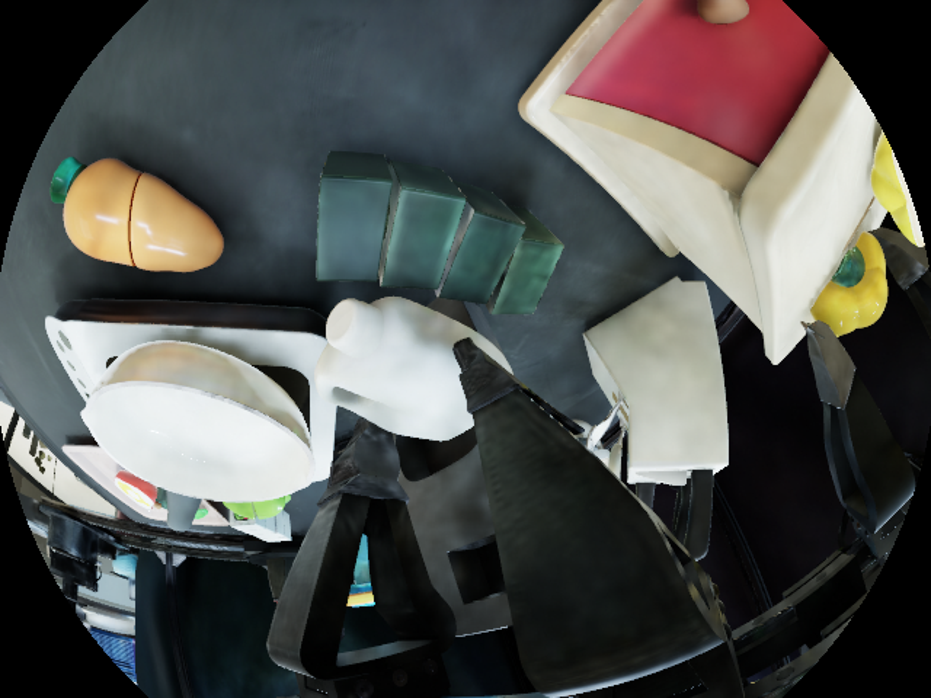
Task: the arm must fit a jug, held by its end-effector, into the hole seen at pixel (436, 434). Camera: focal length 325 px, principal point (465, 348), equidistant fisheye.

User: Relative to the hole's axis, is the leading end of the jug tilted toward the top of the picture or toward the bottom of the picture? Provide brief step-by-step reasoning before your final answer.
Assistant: Leading end at (465, 393)
50 mm back along its center line: (376, 358)
If it were straight, that would be at (369, 336)
The difference has a component of 18.5 px toward the bottom of the picture
At about 3.58 px/mm, that's 18.5 / 3.58 = 5.2 mm
Its back end leans asin(5.2 / 50) = 6° that way, so its leading end points toward the top of the picture
So: Up
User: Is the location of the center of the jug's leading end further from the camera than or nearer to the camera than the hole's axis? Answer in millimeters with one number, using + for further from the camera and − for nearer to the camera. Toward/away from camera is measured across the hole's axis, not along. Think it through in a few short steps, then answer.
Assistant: Leading end at (465, 393), hole at (436, 434)
Gap along the axis ≈ 3.4 mm
Pushed straight in, it lands at (470, 396)
Its miss has a component of 14.7 px nearer to the camera
Scale that way ≈ 1.9 px/mm
Offset = 14.7 / 1.9 = 7.7 mm
So: -7.7
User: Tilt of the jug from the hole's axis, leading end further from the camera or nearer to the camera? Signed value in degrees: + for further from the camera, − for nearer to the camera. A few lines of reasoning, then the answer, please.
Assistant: Leading end at (465, 393)
50 mm back along its center line: (376, 358)
If it were straight, that would be at (369, 336)
The difference has a component of 14.2 px nearer to the camera
At about 1.91 px/mm, that's 14.2 / 1.91 = 7.4 mm
Its back end leans asin(7.4 / 50) = 9° that way, so its leading end points further from the camera
So: 9
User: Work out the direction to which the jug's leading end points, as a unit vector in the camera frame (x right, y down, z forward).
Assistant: [0.48, 0.29, 0.83]
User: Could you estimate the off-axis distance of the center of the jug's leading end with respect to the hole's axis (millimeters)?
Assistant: 21.5 mm
